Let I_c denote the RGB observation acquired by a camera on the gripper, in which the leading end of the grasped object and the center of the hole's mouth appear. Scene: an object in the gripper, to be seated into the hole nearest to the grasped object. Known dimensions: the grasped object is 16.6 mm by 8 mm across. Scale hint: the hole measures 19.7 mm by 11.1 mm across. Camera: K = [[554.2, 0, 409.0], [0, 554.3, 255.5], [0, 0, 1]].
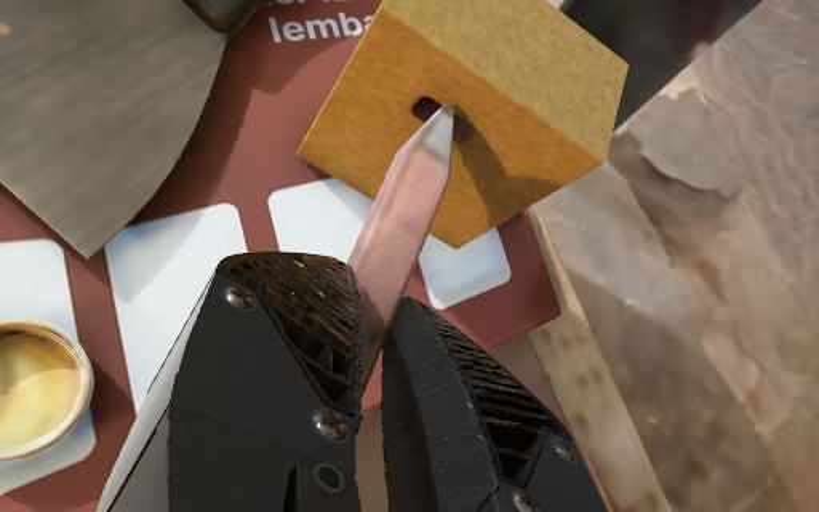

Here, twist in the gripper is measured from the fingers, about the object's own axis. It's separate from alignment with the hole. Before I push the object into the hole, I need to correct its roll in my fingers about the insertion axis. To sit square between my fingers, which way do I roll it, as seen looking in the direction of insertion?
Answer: Counterclockwise
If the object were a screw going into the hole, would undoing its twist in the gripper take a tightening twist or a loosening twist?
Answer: It would take a loosening twist of 4 degrees.
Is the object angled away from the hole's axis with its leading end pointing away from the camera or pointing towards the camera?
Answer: towards
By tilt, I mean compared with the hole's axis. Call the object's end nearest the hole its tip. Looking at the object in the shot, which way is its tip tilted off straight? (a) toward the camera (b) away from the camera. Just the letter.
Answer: a
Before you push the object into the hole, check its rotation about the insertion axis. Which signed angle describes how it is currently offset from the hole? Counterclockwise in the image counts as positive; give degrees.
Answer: -6°
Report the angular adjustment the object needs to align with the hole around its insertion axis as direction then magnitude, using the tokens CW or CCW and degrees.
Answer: CCW 6
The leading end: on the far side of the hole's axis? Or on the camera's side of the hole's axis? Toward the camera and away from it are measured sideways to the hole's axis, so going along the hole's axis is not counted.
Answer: camera's side
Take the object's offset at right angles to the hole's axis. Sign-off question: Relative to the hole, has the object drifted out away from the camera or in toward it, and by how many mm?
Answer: In toward the camera, 10.7 mm
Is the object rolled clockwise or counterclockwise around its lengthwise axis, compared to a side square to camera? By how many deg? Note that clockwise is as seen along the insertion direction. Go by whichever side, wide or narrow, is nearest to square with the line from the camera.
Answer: clockwise, 20 deg
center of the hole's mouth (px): [442, 120]
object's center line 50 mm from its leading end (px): [386, 252]
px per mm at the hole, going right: 3.2
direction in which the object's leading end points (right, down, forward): [0.36, -0.87, 0.35]
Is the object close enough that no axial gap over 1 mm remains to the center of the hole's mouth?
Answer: no
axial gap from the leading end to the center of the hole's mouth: 3.5 mm
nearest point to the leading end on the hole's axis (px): [438, 128]
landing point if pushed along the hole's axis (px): [452, 98]
